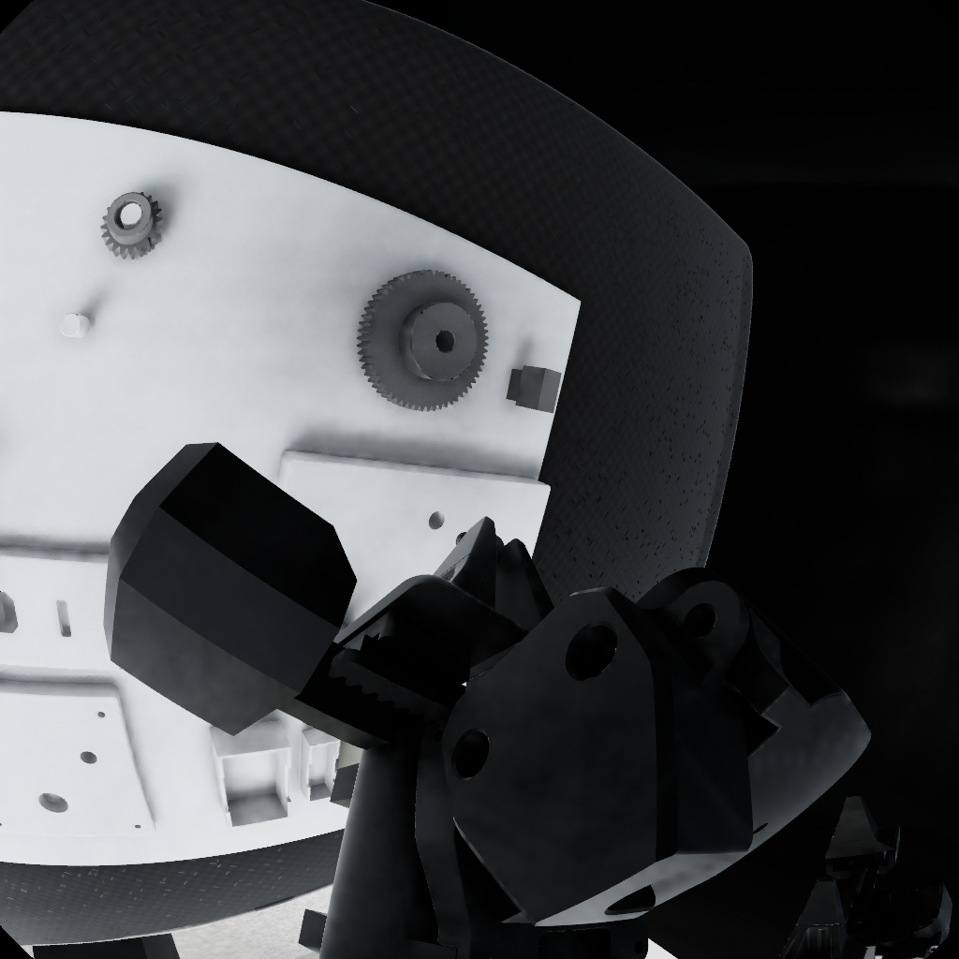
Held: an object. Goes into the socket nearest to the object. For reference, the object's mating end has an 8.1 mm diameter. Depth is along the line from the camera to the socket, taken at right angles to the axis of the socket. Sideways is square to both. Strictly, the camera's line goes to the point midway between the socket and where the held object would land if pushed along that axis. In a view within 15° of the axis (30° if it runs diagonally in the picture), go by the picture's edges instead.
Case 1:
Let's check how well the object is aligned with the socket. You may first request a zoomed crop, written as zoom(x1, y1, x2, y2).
zoom(400, 490, 500, 590)
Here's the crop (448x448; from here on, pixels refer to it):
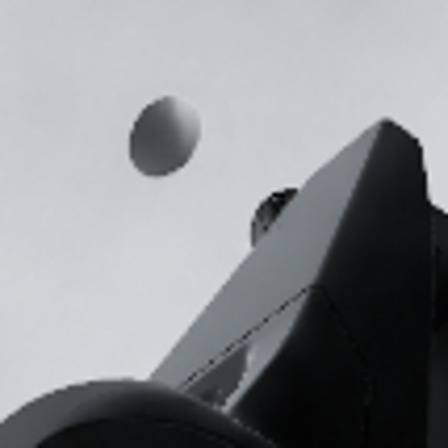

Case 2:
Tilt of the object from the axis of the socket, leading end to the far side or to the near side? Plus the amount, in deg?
22° to the far side

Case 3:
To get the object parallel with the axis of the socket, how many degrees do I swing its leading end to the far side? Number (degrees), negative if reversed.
-22

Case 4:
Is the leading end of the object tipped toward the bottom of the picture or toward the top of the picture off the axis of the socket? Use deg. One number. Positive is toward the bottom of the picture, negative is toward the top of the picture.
4

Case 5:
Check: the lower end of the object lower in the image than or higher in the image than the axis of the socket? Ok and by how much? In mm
1.6 mm lower

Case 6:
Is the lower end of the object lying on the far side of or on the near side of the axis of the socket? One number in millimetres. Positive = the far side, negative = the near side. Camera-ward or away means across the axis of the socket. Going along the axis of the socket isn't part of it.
-0.1
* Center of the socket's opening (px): (165, 137)
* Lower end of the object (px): (286, 229)
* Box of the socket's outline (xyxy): [129, 96, 201, 176]
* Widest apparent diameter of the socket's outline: 84 px
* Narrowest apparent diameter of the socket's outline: 65 px
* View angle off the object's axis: 22°
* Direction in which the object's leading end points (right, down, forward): [-0.38, 0.00, 0.92]

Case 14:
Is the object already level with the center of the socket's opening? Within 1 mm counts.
No
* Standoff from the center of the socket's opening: 23.1 mm
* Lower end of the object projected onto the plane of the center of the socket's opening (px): (157, 149)
